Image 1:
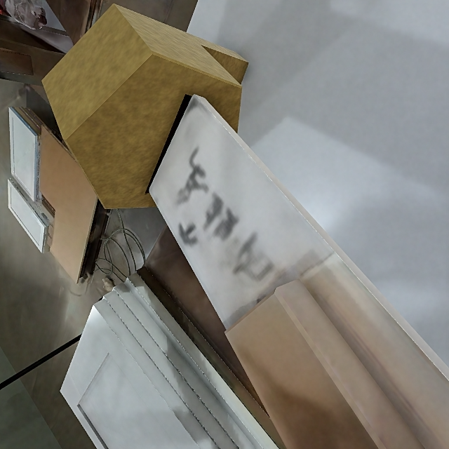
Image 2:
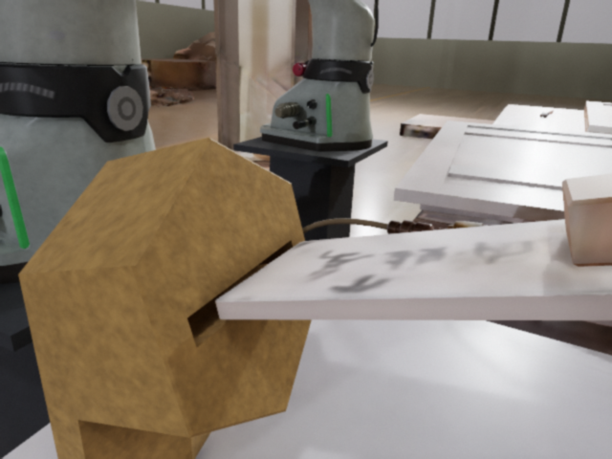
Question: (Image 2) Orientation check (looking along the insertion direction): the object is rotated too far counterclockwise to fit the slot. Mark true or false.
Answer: False
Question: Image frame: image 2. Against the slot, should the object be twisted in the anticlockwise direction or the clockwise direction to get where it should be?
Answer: anticlockwise
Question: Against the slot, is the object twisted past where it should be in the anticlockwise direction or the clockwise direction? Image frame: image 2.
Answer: clockwise
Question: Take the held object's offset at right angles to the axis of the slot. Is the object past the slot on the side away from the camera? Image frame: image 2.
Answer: Yes
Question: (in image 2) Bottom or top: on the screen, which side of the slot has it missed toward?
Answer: top
